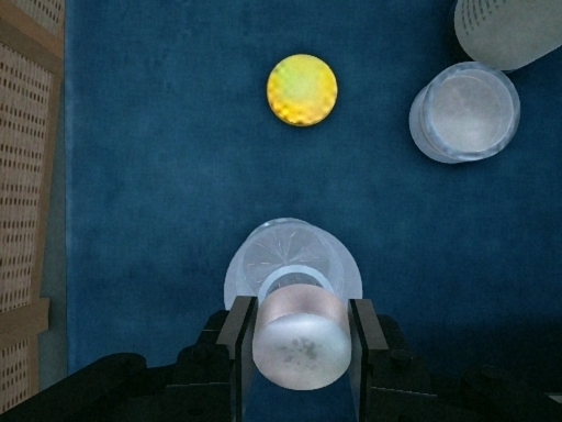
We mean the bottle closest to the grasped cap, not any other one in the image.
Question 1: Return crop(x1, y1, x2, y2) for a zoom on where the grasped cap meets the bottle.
crop(200, 230, 380, 410)
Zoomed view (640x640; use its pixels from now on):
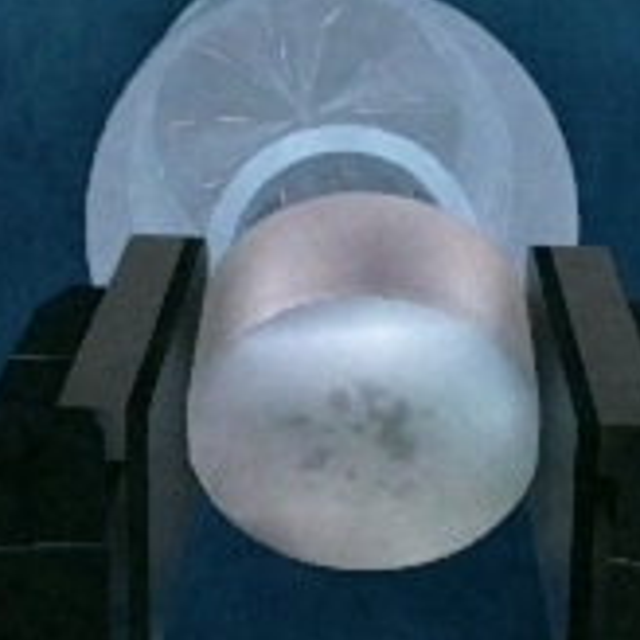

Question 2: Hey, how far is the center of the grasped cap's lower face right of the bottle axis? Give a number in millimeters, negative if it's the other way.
+0.3

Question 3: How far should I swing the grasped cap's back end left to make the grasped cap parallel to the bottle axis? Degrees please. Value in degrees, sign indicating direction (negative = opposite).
-3.8

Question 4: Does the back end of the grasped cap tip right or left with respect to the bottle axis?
Left

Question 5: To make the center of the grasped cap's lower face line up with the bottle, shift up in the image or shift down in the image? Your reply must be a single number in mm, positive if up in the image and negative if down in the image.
-0.6

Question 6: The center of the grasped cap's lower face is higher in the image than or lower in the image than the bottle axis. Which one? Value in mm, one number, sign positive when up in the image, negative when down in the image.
+0.6

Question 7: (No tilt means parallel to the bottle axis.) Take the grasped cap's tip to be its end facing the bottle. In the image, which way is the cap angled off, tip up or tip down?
Tip up

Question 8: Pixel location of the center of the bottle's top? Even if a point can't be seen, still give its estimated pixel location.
[343, 265]

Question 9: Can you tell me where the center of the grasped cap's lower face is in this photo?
[364, 329]

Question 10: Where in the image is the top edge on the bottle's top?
[343, 123]

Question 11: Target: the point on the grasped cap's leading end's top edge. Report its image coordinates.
[363, 190]

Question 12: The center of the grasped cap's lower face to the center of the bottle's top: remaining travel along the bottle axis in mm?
Unclear from nearly end-on: probably 15 to 35 mm. A side view would settle it.

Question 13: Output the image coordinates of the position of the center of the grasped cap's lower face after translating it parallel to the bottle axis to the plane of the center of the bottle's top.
[345, 260]
